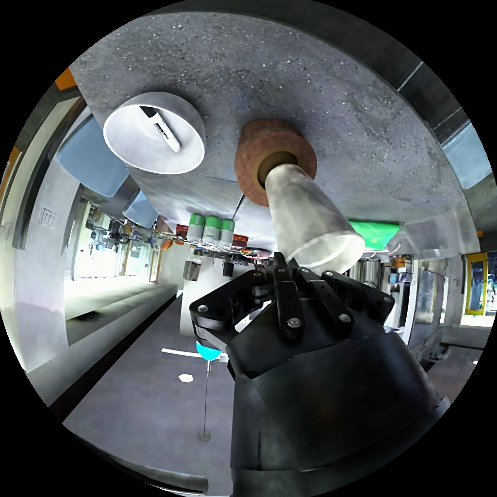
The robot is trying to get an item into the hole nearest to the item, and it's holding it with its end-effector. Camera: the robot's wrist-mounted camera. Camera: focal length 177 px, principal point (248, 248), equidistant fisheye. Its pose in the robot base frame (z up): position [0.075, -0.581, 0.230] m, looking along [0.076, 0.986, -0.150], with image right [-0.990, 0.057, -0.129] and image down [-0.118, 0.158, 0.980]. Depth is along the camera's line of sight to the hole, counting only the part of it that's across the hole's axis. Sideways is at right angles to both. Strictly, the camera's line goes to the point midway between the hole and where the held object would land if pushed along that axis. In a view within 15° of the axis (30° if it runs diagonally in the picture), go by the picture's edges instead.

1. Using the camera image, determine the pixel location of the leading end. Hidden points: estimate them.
(285, 182)

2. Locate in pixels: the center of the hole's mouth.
(280, 172)

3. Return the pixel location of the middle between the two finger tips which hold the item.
(281, 261)

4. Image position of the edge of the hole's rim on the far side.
(291, 187)

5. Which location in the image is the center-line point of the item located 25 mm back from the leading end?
(290, 191)

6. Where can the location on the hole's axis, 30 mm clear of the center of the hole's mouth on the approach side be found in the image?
(287, 182)

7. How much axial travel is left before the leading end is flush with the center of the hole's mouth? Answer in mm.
Can't tell exactly at this size: about 0 to 12 mm. A closer look would help.

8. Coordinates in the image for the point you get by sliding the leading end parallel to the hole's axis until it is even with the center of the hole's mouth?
(284, 181)

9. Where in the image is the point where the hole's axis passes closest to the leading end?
(280, 173)

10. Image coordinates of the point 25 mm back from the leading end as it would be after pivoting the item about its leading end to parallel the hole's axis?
(292, 190)

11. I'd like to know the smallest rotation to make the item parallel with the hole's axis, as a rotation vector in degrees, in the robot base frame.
[4, -5, -1]

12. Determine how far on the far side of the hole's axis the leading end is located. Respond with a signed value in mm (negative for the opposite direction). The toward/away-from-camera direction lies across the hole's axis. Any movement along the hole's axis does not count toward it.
+16.9

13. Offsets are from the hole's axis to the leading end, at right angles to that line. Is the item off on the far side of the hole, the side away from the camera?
Yes

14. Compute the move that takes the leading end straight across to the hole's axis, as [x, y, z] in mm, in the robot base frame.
[9.1, -13.5, -4.8]

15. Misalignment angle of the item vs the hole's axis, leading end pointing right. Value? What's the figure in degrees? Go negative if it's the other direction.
+6
